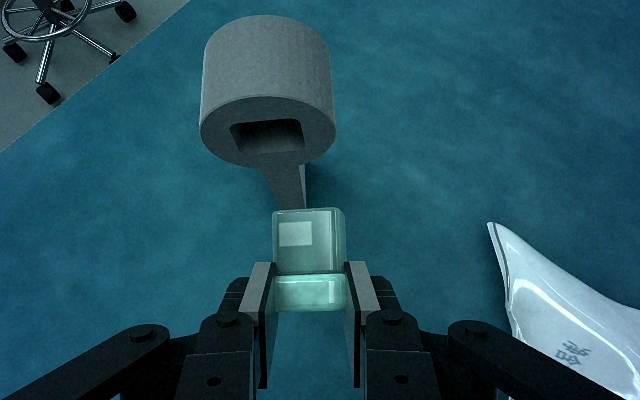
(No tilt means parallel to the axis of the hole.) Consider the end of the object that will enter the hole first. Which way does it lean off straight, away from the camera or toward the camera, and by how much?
Toward the camera, 14.3°
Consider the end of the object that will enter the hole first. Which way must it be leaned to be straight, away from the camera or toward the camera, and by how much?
Away from the camera, 14.3°
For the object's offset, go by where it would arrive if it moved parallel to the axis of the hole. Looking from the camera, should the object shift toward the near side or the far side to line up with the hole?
Far side
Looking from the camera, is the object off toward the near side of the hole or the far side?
Near side
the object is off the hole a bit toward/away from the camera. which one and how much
toward, 3 mm
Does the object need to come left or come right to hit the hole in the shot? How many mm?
Left, 14 mm
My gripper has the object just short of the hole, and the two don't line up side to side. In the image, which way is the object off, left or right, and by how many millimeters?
Right, 14 mm
